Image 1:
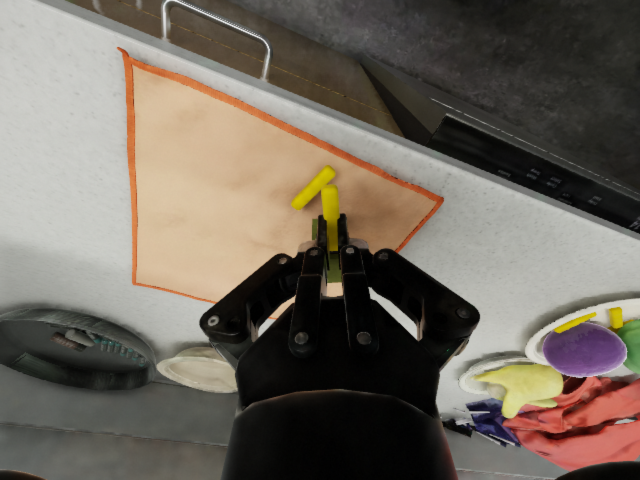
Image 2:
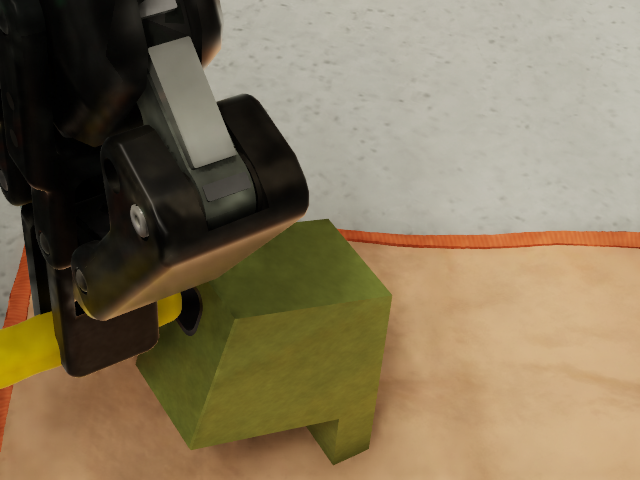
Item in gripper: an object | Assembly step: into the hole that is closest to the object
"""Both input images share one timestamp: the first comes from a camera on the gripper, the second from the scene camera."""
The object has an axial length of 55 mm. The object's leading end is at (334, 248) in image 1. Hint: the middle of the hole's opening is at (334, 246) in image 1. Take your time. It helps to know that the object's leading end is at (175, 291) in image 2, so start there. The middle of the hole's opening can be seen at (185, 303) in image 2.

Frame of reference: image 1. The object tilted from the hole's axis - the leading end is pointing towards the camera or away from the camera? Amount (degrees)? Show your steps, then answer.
If it were straight, the object would be seen about 31° from end-on
It's seen about 48° from end-on
Its rear end leans 48 - 31 = 17° away from the camera, so its leading end points towards the camera
Answer: 17 degrees towards
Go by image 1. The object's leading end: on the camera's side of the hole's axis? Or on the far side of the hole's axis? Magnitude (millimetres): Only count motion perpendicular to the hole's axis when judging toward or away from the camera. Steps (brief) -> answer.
Image 1: leading end at (334, 248), hole at (334, 246)
Image 2: leading end at (175, 291), hole at (185, 303)
Let g be the gap along the axis, d the offset away from image 1's camera, and s the offset to the right in image 1
s ≈ -0.2 mm
In image 1 it looks -1.5 mm out along the axis: 0.53 g + 0.85 d = -1.5
In image 2 it looks 1.8 mm out along the axis: 0.87 g + 0.34 d + 0.37 s = 1.8
Solving: g = 3.8 mm, d = -4.1 mm
Answer: 4.1 mm to the camera's side
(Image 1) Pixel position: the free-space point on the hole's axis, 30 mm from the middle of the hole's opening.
(332, 224)
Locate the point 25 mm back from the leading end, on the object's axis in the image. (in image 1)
(332, 223)
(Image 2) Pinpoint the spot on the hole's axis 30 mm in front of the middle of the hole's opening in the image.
(69, 319)
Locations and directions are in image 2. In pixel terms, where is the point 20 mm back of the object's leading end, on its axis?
(96, 321)
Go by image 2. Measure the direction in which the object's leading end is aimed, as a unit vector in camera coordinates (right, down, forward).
[0.85, -0.33, 0.41]
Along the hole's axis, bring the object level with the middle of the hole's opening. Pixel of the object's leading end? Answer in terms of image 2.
(189, 289)
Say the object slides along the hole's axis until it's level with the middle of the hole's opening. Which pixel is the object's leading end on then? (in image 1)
(334, 251)
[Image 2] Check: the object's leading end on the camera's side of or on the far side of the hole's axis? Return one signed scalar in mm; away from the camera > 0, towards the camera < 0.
-2.9
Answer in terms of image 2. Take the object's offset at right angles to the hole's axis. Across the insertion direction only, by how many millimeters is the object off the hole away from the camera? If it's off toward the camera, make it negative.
-2.9 mm
